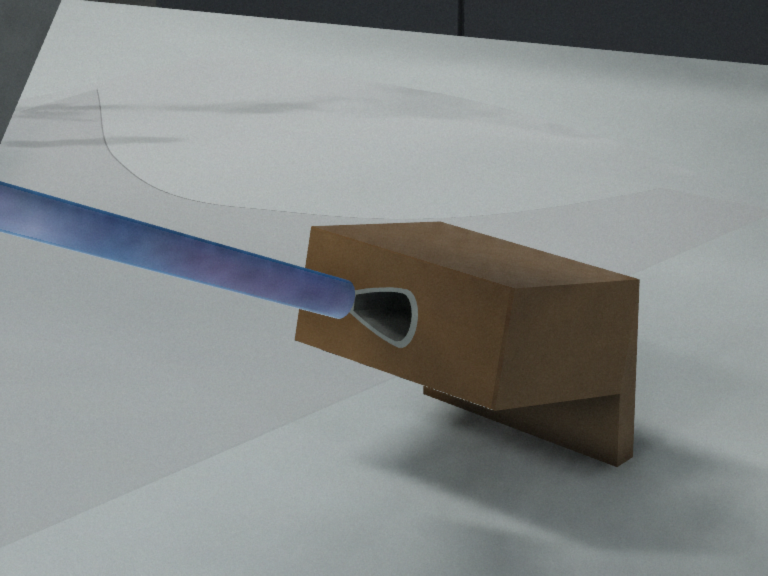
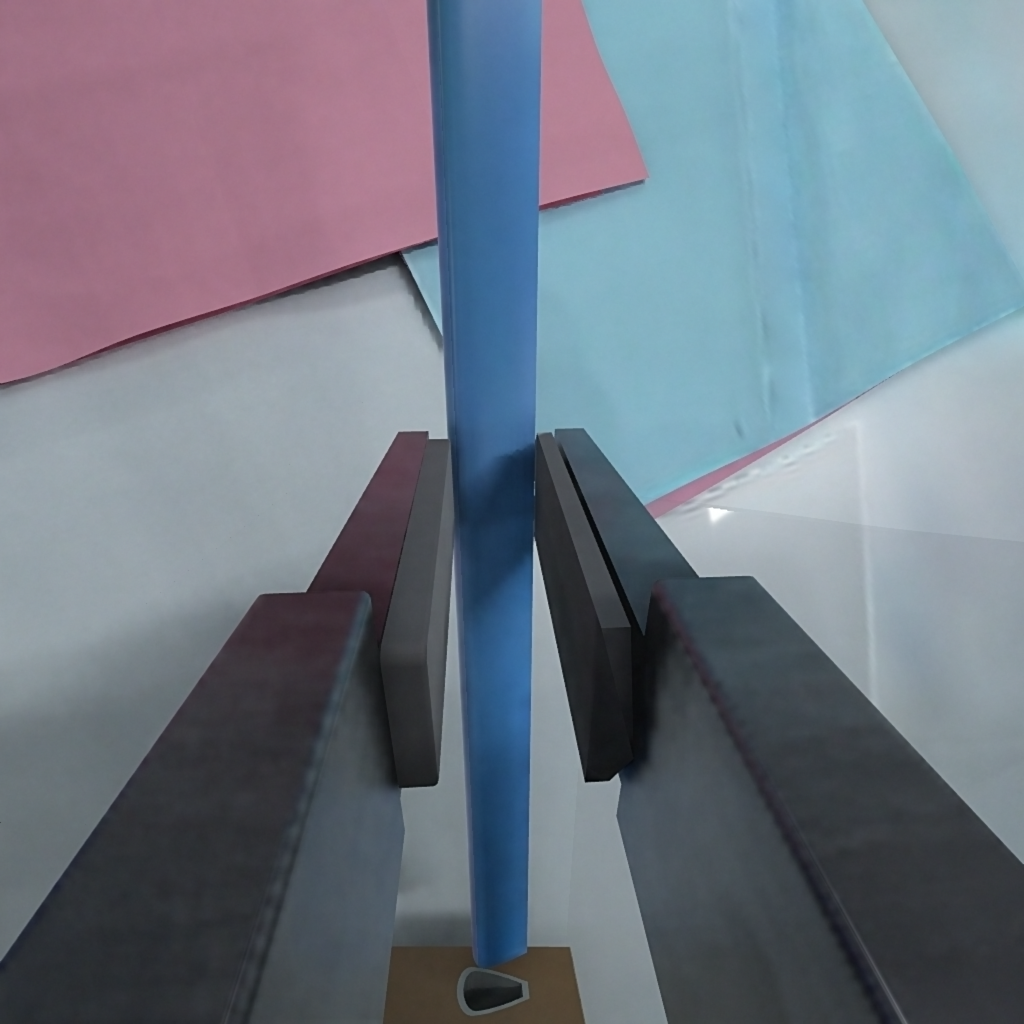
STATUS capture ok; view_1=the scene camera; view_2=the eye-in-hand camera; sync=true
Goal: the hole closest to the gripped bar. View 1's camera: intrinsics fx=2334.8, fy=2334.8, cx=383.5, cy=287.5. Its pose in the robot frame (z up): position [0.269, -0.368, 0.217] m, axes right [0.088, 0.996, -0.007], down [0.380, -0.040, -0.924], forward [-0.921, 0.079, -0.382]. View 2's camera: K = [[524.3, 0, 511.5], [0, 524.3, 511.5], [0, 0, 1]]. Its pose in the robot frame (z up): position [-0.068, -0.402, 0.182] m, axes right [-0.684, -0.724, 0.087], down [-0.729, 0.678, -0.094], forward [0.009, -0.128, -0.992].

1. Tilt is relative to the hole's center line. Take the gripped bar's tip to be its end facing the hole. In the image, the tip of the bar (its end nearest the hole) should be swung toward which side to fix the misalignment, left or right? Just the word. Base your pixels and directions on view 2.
left
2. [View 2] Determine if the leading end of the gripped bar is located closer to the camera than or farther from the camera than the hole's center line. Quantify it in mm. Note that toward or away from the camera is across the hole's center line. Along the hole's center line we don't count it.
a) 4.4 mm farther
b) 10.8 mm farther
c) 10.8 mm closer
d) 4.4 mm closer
d
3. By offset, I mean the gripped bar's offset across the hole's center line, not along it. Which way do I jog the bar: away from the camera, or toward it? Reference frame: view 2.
away
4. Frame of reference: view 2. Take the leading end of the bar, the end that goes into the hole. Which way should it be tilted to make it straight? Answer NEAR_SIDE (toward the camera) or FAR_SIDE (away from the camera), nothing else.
NEAR_SIDE
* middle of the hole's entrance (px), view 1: (382, 311)
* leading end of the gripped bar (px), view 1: (326, 294)
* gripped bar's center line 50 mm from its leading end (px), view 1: (170, 252)
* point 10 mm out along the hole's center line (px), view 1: (348, 314)
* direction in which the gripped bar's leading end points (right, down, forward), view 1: [0.52, 0.15, 0.84]
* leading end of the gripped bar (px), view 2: (499, 948)
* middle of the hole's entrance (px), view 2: (492, 990)
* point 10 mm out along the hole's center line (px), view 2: (496, 956)
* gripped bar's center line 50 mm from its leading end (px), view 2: (497, 799)
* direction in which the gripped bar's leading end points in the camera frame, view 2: [0.00, 0.93, 0.38]
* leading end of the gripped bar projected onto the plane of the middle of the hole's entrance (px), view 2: (492, 1009)
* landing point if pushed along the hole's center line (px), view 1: (386, 290)
